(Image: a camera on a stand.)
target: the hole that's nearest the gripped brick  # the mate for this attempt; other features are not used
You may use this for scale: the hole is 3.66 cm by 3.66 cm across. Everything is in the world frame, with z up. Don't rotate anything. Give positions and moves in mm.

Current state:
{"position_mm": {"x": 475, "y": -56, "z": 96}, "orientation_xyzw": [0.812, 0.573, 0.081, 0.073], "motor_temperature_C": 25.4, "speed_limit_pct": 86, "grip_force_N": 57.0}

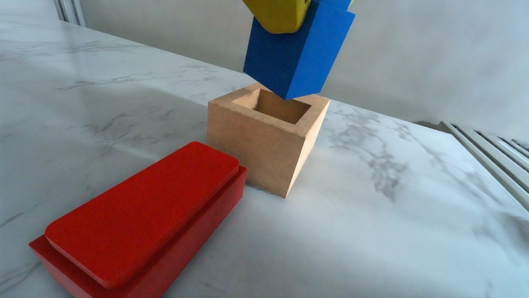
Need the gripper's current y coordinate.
-56 mm
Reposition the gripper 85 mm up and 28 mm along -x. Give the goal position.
{"x": 447, "y": -56, "z": 181}
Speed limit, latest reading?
86%
